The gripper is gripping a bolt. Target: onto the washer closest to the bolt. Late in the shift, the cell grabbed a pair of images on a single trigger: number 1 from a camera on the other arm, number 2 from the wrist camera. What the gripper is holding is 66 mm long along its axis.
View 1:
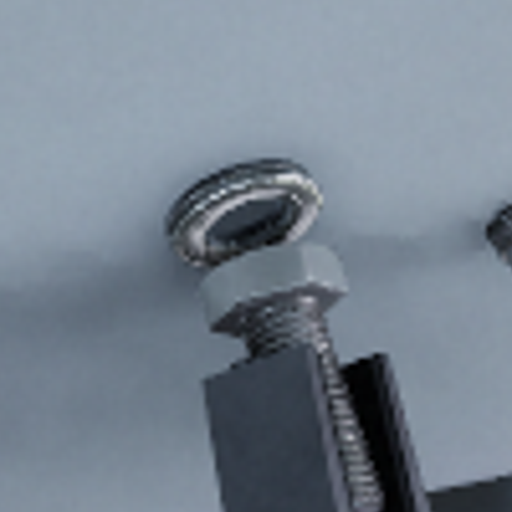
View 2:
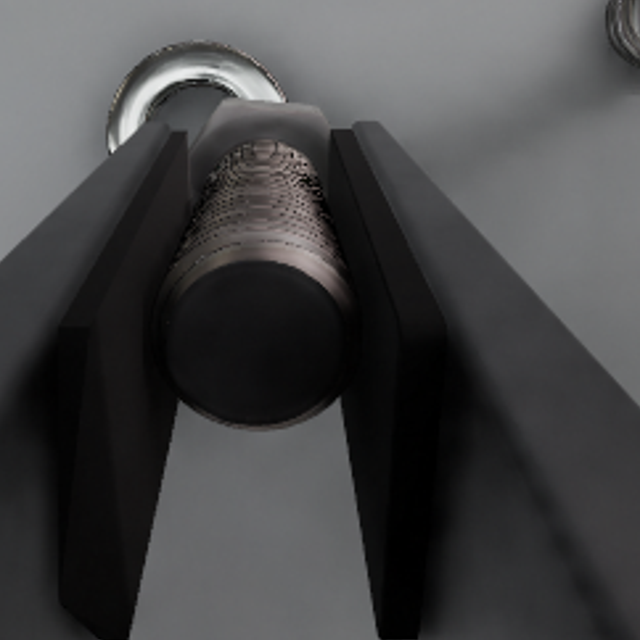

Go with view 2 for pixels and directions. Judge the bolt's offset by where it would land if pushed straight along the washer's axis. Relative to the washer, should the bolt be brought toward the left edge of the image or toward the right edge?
It should be brought toward the left edge.

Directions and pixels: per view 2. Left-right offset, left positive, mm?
-13.0 mm

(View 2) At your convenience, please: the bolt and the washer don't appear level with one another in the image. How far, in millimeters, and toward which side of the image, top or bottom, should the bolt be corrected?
Toward the top, 8.5 mm

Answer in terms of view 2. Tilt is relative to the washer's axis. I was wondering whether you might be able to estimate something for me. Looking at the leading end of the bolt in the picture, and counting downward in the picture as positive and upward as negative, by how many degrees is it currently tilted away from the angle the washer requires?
-10°

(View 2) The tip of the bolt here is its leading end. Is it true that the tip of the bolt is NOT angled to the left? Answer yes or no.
no
